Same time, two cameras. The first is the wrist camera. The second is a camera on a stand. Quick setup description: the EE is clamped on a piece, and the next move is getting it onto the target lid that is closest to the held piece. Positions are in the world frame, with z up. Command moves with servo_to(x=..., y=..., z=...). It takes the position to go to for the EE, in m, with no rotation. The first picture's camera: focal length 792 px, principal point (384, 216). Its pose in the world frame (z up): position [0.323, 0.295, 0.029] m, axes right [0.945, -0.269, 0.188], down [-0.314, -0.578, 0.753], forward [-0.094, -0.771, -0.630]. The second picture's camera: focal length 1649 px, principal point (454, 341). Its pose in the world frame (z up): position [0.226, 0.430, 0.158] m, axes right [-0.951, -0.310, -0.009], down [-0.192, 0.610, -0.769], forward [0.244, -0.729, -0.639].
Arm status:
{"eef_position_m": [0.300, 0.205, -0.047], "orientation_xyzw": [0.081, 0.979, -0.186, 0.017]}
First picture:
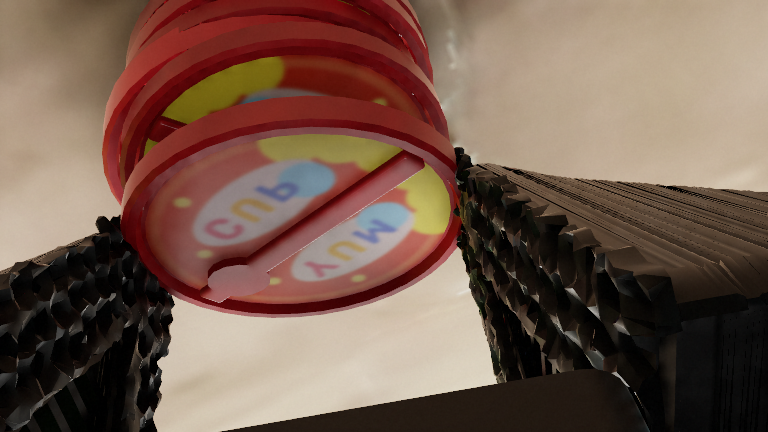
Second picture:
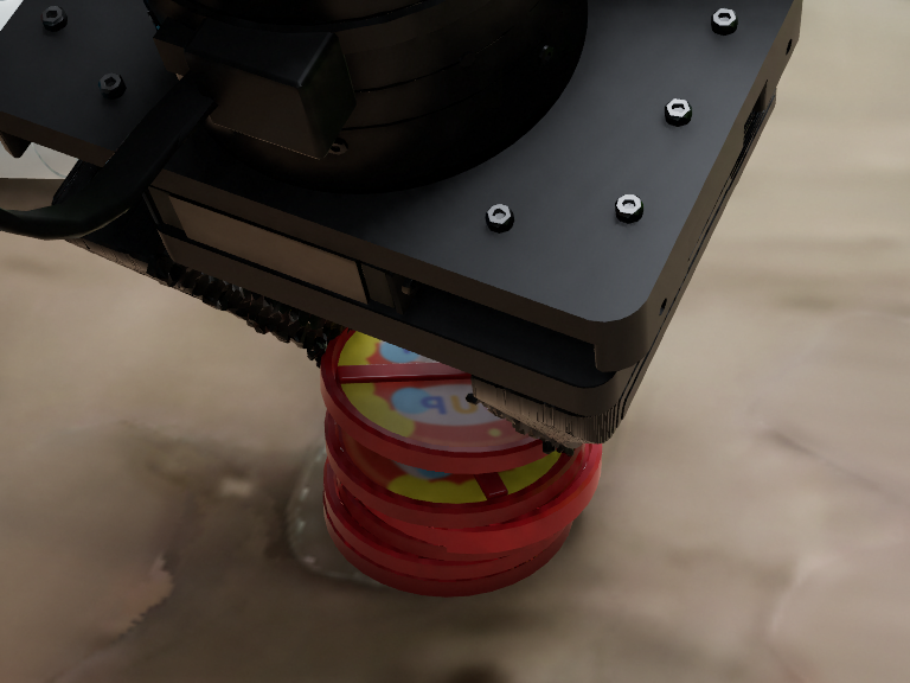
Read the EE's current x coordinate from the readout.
0.300 m
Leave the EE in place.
servo_to(x=0.300, y=0.205, z=-0.047)
